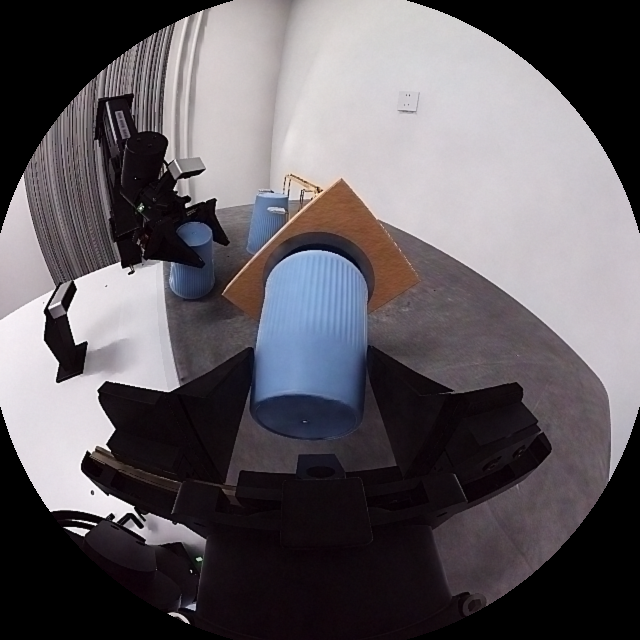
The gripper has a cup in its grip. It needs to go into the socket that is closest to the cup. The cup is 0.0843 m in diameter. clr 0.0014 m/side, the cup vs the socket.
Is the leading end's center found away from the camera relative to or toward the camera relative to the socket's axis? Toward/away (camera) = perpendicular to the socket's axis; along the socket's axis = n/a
toward

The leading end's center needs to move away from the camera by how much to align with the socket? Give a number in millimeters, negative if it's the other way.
9

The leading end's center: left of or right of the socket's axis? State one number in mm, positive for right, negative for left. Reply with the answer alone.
-1

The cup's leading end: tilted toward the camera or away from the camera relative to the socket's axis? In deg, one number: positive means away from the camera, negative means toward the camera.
0.7

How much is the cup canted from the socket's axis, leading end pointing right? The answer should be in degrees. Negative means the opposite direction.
0.3

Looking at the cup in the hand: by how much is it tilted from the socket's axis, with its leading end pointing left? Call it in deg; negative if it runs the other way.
-0.3

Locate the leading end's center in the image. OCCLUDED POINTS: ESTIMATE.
[316, 297]

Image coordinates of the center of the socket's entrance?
[318, 285]

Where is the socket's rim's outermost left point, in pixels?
[273, 282]

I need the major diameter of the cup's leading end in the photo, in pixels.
102

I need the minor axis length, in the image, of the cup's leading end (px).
84

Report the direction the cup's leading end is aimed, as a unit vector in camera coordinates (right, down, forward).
[0.04, -0.64, 0.76]

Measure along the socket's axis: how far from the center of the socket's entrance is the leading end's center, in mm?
33 mm

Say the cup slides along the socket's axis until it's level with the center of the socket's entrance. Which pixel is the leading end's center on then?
[317, 277]
